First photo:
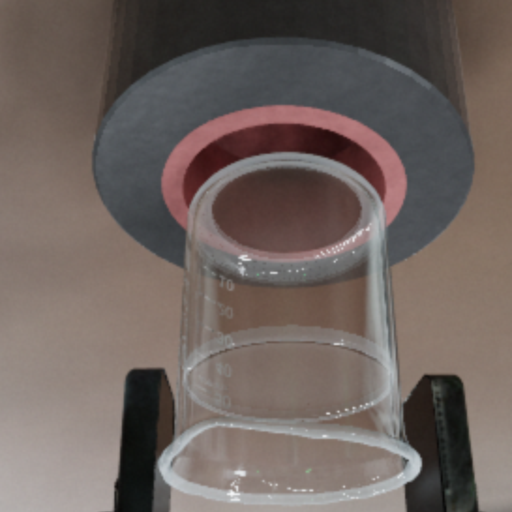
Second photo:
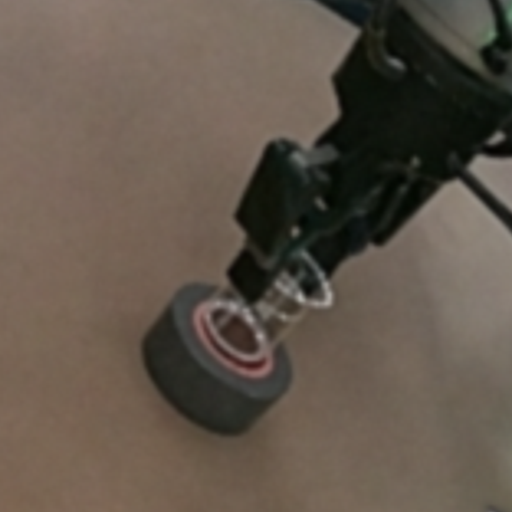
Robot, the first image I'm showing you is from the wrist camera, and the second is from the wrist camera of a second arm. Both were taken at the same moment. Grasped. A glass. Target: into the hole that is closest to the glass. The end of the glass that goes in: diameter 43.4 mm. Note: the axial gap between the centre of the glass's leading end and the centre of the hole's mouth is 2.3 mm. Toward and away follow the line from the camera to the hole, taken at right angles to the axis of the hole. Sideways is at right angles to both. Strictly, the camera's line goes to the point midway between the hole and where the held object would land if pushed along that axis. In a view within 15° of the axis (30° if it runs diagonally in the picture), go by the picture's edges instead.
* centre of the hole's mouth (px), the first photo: (284, 196)
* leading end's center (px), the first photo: (287, 211)
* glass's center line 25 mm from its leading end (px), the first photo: (288, 309)
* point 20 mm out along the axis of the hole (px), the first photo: (284, 275)
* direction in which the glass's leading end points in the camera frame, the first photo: [-0.02, -0.92, 0.40]
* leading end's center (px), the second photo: (233, 333)
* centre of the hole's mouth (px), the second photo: (234, 338)
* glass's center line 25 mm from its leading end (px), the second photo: (256, 306)
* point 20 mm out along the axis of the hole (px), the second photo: (252, 316)
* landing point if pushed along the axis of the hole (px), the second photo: (231, 335)
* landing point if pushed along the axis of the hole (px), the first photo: (287, 202)

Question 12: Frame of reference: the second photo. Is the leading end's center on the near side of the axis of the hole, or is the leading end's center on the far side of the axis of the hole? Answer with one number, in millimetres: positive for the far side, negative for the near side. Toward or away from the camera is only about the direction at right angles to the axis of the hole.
+0.1

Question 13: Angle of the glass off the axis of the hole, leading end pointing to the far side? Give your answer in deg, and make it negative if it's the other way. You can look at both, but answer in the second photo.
+1
